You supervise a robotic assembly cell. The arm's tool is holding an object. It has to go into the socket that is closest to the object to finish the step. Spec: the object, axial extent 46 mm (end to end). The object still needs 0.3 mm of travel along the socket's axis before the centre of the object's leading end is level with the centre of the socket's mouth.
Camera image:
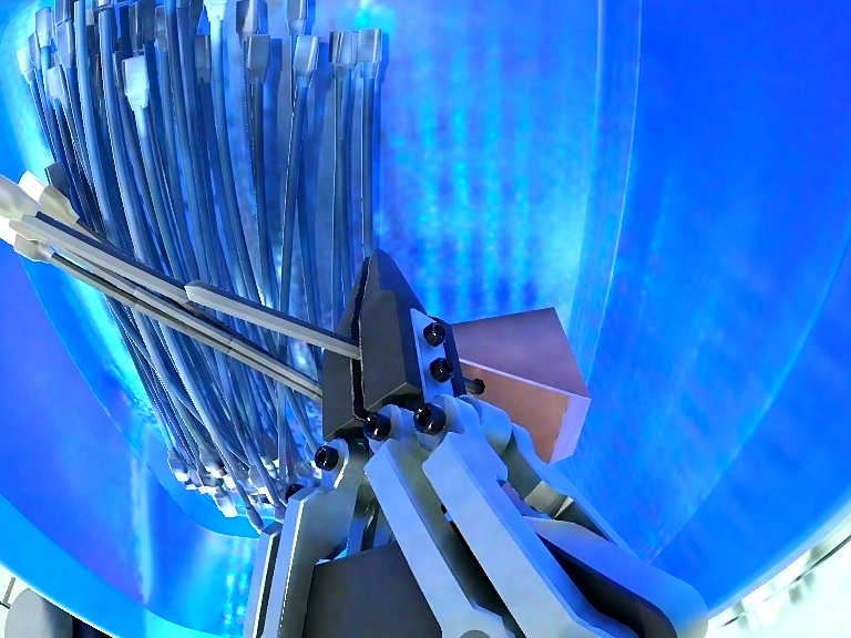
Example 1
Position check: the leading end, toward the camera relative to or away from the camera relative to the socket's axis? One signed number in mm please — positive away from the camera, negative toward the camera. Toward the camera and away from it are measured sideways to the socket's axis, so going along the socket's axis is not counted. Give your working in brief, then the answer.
Leading end at (470,386), socket at (477,387)
Gap along the axis ≈ 0.3 mm
Pushed straight in, it lands at (471,386)
Its miss has a component of 5.8 px away from the camera
Scale that way ≈ 2.94 px/mm
Offset = 5.8 / 2.94 = 2.0 mm
So: 2.0

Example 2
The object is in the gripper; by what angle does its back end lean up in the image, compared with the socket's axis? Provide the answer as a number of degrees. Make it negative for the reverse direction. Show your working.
Leading end at (470,386)
30 mm back along its center line: (401,364)
If it were straight, that would be at (417,378)
The difference has a component of 11.7 px up in the image
At about 3.97 px/mm, that's 11.7 / 3.97 = 2.9 mm
Its back end leans asin(2.9 / 30) = 6° that way, so its leading end points down in the image
So: 6

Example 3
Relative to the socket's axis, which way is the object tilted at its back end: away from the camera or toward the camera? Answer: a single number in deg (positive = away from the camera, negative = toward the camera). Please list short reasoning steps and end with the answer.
If it were straight, the object would be seen about 26° from end-on
It's seen about 38° from end-on
Its back end leans 38 - 26 = 12° away from the camera, so its leading end points toward the camera
So: 12

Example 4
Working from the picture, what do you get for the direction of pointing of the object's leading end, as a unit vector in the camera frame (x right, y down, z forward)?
[0.66, 0.30, 0.69]

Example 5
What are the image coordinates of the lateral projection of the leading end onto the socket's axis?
(476,387)
